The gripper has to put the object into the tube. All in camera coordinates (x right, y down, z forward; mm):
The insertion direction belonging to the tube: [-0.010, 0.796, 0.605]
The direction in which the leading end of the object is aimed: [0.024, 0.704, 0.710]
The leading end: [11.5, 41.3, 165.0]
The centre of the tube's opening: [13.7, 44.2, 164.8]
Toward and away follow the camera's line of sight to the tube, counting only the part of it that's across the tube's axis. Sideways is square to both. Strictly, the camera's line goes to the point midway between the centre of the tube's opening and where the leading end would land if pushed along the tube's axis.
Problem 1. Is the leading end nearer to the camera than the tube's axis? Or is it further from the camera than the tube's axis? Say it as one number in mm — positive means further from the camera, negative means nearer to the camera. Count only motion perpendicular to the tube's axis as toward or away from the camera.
1.6

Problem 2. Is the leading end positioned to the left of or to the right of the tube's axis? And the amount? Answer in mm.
2.4 mm left

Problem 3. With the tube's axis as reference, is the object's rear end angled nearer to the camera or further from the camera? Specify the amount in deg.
8° nearer

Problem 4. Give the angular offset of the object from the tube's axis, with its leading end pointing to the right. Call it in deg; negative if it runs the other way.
1
